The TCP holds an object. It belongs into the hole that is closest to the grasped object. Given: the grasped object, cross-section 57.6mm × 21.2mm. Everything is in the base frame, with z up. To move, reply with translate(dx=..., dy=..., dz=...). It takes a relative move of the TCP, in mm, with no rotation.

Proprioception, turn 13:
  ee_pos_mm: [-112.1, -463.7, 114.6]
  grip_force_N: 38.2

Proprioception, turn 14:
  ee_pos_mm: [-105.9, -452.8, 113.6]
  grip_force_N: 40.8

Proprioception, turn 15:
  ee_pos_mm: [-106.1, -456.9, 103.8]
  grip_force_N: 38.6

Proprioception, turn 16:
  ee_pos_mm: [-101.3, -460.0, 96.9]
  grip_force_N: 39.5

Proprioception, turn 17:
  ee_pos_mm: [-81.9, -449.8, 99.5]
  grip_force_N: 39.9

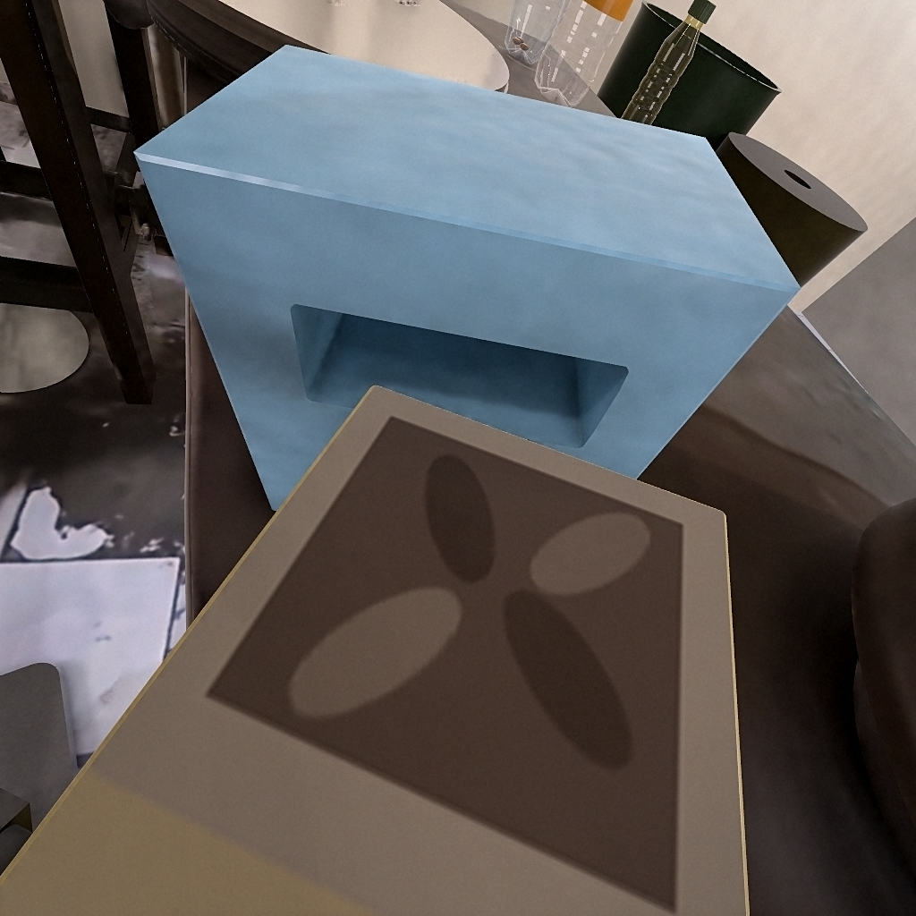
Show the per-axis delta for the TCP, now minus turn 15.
[24.2, 7.1, -4.3]
